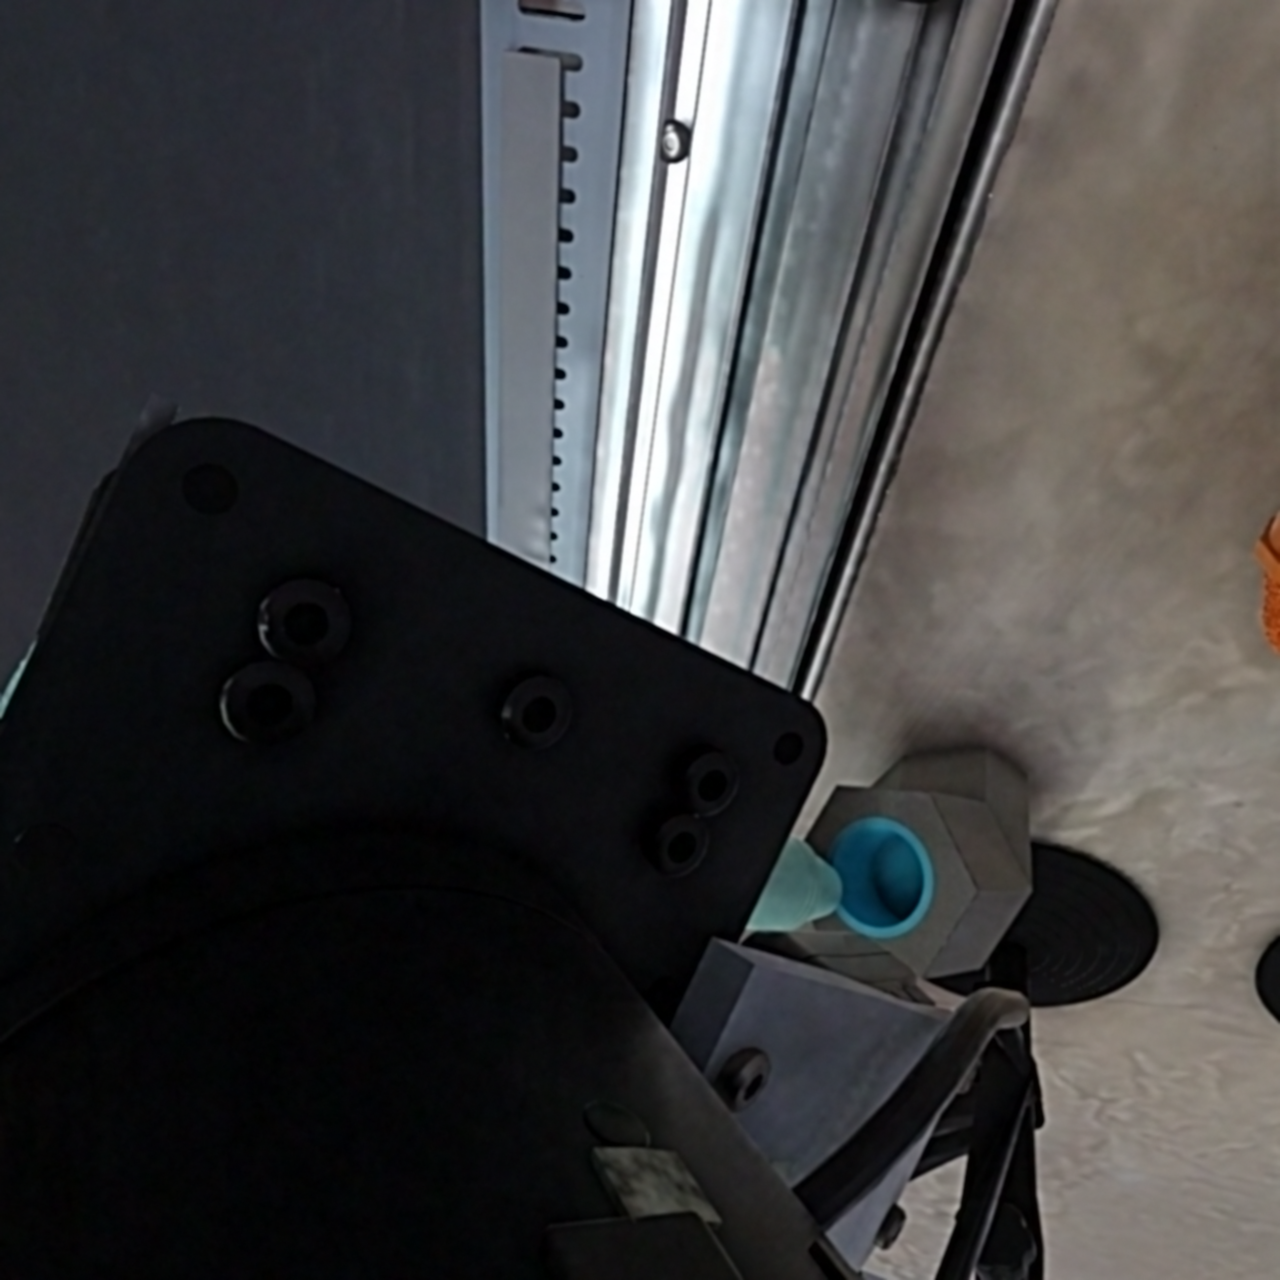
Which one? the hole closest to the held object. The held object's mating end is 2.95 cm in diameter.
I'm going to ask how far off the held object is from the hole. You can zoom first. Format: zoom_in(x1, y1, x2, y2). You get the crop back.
zoom_in(650, 700, 1010, 1060)
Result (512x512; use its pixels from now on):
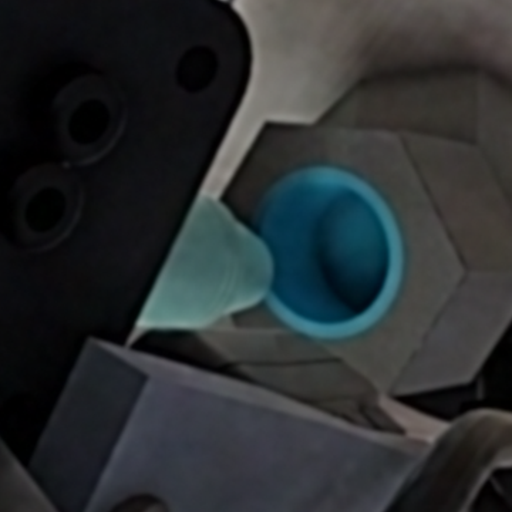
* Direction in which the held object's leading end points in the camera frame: [0.62, 0.30, 0.73]
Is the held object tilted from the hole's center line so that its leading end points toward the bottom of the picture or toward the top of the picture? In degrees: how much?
5° down
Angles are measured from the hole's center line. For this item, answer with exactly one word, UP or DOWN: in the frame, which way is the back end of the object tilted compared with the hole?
UP
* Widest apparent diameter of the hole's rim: 146 px
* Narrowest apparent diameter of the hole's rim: 128 px
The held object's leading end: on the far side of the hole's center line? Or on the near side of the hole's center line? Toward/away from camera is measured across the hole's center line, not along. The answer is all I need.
Far side
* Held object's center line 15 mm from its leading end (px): (211, 263)
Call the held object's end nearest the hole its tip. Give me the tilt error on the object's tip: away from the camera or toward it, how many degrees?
Away from the camera, 2°
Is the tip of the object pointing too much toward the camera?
No
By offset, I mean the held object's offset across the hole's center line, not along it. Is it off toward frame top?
No
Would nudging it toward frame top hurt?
No
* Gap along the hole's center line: 1.1 mm
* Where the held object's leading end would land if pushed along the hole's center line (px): (244, 269)
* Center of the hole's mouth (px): (321, 250)
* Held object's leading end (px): (241, 269)
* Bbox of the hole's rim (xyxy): [258, 179, 389, 324]
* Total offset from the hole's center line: 20.3 mm
